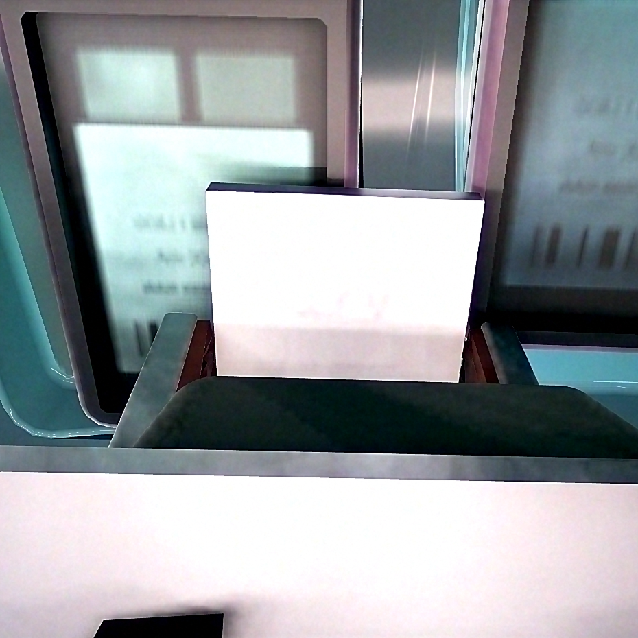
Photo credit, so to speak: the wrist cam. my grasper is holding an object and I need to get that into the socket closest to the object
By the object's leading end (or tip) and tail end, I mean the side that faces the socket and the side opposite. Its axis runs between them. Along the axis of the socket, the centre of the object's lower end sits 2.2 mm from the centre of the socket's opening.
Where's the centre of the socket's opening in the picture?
(196, 246)
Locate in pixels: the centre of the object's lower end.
(338, 372)
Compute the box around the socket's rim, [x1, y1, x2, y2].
[17, 7, 330, 421]
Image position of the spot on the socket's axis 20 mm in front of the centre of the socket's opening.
(164, 299)
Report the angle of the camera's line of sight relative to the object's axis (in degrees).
31
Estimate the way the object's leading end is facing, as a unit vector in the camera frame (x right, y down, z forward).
[-0.02, -0.49, 0.87]
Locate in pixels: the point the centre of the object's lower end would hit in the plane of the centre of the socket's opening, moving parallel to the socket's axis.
(338, 366)
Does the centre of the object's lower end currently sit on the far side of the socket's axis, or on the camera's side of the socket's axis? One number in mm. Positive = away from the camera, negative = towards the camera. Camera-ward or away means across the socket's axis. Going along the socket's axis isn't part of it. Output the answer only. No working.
15
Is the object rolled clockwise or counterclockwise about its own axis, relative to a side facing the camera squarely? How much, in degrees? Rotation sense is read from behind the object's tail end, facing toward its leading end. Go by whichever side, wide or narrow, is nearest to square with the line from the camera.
3° clockwise
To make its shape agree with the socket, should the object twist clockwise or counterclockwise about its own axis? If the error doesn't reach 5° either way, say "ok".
ok
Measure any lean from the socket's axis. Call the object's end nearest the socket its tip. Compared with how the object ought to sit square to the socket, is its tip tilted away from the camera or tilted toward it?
Away from the camera
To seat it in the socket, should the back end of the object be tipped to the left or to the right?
left
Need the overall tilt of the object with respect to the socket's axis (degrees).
3
